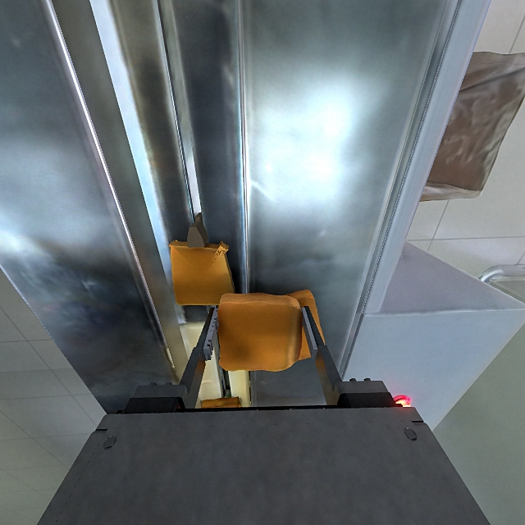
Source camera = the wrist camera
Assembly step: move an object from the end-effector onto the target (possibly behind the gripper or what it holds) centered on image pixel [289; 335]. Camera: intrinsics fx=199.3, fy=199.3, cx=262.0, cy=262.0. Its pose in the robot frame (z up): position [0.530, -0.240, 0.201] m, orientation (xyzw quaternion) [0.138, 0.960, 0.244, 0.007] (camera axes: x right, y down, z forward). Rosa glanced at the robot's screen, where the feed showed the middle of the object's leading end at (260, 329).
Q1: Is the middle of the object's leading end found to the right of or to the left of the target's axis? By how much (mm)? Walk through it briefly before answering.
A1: Leading end at (260, 329), target at (289, 335)
Gap along the axis ≈ 5.0 mm
Pushed straight on, it lands at (259, 326)
Its miss has a component of 28.2 px to the left
Scale that way ≈ 0.96 px/mm
Offset = 28.2 / 0.96 = 29.4 mm
Final answer: 29.4 mm left
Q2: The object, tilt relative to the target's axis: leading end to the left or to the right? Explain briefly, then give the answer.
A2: Leading end at (260, 329)
10 mm back along its center line: (260, 338)
If it were straight, that would be at (260, 337)
The difference has a component of 0.3 px to the left
At about 1.05 px/mm, that's 0.3 / 1.05 = 0.3 mm
Its back end leans asin(0.3 / 10) = 2° that way, so its leading end points to the right
Final answer: right
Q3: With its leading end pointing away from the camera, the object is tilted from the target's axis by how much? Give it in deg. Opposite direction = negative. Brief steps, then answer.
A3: Leading end at (260, 329)
10 mm back along its center line: (260, 338)
If it were straight, that would be at (260, 337)
The difference has a component of 0.0 px further from the camera
At about 0.74 px/mm, that's 0.0 / 0.74 = 0.0 mm
Its back end leans asin(0.0 / 10) = 0° that way
Final answer: 0
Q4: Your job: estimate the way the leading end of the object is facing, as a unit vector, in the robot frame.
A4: [-0.03, 0.00, -1.00]
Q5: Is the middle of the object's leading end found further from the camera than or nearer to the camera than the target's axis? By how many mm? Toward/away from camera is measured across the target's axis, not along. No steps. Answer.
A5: 19.4 mm nearer
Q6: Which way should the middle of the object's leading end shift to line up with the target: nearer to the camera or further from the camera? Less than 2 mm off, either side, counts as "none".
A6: further
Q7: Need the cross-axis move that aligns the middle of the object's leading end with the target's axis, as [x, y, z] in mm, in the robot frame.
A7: [-26.2, 23.3, 0.0]
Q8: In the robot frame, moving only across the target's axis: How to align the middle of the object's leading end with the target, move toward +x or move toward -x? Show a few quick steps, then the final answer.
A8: Move to the right ≈ 29.2 mm, along [-0.99, 0.14, 0.00]
Move further from the camera ≈ 19.4 mm, along [0.14, 0.99, 0.00]
x: 29.2 × -0.99 + 19.4 × 0.14 = -26.2 mm
Final answer: -x
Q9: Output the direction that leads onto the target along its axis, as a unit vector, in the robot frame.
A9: [0.00, 0.00, -1.00]
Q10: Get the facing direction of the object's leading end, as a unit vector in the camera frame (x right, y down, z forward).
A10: [-0.02, -0.48, 0.88]
